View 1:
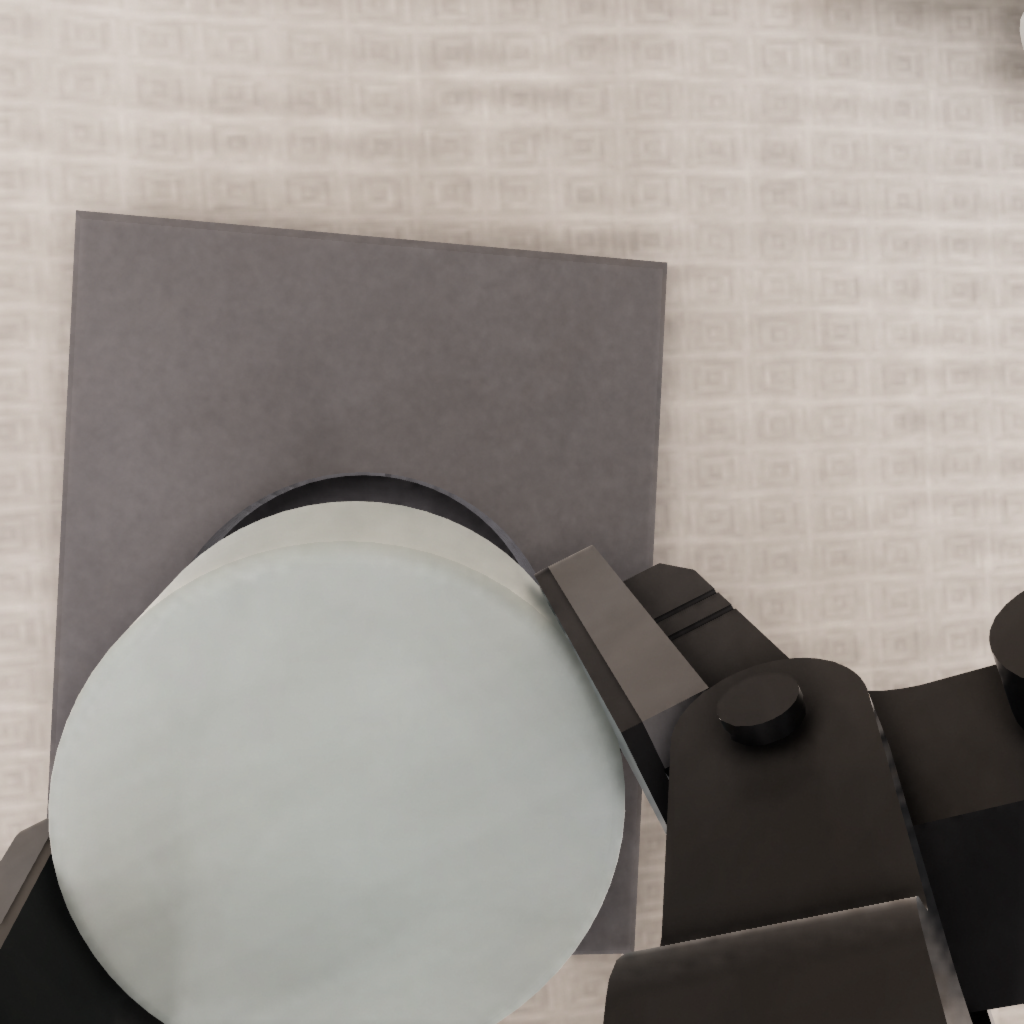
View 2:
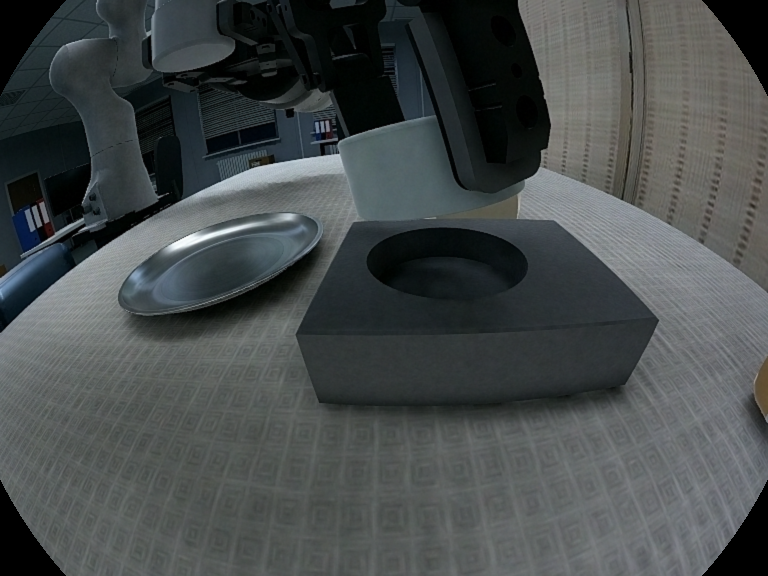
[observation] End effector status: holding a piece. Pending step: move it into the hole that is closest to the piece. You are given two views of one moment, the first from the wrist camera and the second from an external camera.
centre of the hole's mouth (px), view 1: (363, 672)
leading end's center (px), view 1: (357, 726)
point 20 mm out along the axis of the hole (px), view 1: (362, 702)
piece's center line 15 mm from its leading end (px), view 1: (350, 788)
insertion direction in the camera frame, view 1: [-0.15, -0.01, 0.99]
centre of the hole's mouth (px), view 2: (447, 254)
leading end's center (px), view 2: (439, 192)
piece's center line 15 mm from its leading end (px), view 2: (429, 144)
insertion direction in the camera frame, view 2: [0.07, 0.85, 0.51]
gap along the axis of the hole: 20.9 mm
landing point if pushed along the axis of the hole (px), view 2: (439, 254)
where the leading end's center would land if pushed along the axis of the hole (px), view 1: (359, 691)
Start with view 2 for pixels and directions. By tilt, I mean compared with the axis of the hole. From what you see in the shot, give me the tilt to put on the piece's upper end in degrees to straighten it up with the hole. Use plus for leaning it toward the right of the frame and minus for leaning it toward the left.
10°
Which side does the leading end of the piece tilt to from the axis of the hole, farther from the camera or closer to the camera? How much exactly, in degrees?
0°
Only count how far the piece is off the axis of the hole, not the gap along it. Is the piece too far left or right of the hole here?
left
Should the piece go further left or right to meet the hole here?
right
